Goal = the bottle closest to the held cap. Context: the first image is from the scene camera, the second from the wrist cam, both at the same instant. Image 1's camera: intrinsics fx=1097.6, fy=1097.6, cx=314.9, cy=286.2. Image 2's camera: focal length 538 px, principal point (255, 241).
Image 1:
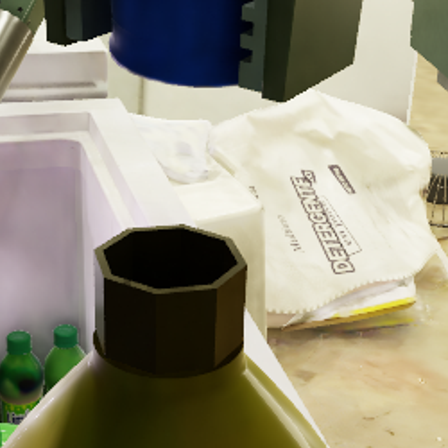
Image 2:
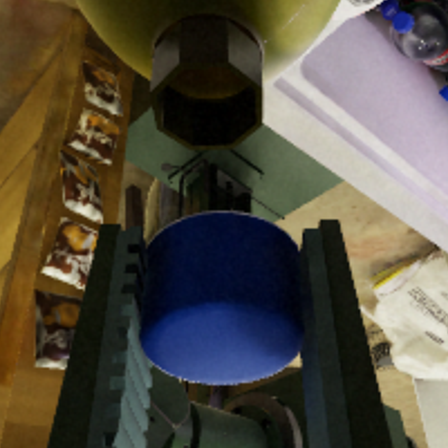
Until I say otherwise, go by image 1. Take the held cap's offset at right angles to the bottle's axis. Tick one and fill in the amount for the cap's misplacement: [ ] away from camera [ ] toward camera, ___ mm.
Away from camera, 13 mm

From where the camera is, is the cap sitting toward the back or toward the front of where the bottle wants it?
back

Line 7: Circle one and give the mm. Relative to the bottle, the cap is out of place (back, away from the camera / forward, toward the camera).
Back, away from the camera, 13 mm

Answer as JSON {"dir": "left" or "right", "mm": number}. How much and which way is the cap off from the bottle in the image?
{"dir": "right", "mm": 5}

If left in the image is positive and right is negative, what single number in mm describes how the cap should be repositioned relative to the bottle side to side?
+5 mm

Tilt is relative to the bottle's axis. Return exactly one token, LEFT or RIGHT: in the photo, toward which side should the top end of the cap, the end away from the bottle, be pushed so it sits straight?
RIGHT

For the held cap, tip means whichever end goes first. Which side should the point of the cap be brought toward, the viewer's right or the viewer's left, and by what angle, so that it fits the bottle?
The viewer's left, 3°

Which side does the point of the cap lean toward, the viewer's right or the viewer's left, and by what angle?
The viewer's right, 3°

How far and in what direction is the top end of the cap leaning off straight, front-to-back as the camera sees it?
6° toward the camera

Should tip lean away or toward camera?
toward
